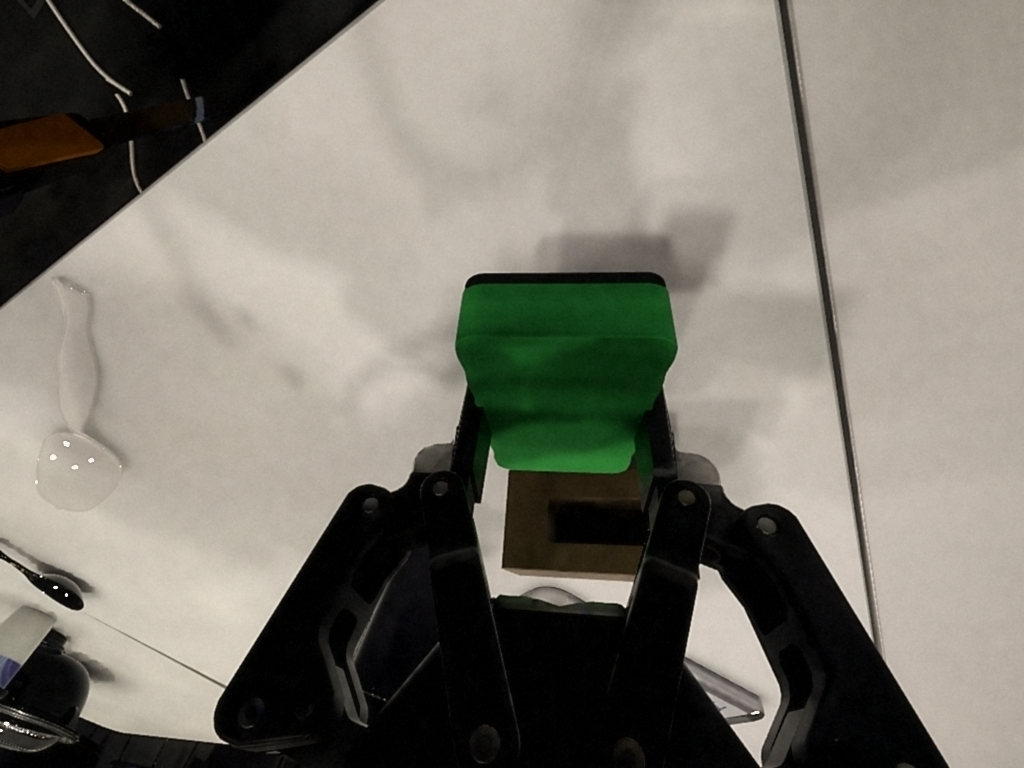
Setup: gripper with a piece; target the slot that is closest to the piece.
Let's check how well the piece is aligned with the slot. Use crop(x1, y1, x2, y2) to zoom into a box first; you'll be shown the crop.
crop(320, 270, 680, 630)
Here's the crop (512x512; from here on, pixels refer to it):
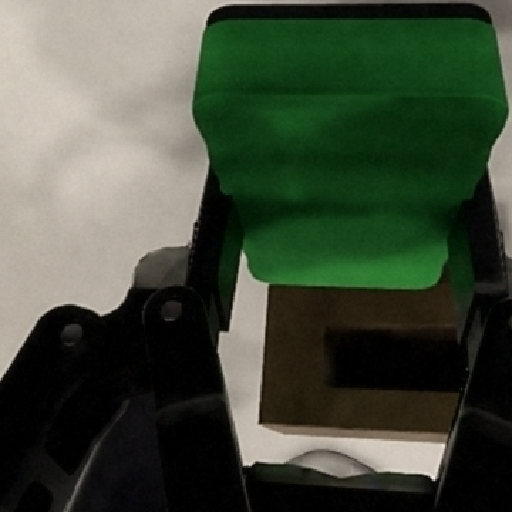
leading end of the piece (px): x=343, y=255
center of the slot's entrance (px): x=406, y=356
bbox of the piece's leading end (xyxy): [262, 222, 424, 290]
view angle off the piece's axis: 21°
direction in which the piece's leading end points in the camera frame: [0.09, 0.48, 0.87]

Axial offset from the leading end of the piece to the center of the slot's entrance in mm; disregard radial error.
Unclear when looking along the axis: probably 15 to 40 mm. A side view would help.
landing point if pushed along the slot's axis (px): x=357, y=286

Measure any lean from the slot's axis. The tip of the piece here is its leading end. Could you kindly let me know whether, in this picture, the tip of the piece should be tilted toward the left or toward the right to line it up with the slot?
The tip should be tilted toward the right.

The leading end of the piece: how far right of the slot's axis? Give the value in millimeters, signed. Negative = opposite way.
-14.9

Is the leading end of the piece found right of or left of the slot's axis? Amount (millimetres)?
14.9 mm left

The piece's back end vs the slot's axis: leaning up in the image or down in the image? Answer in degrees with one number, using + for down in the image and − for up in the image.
-1

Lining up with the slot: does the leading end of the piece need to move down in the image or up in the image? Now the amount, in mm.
25.0 mm down

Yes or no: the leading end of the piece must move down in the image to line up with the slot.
yes
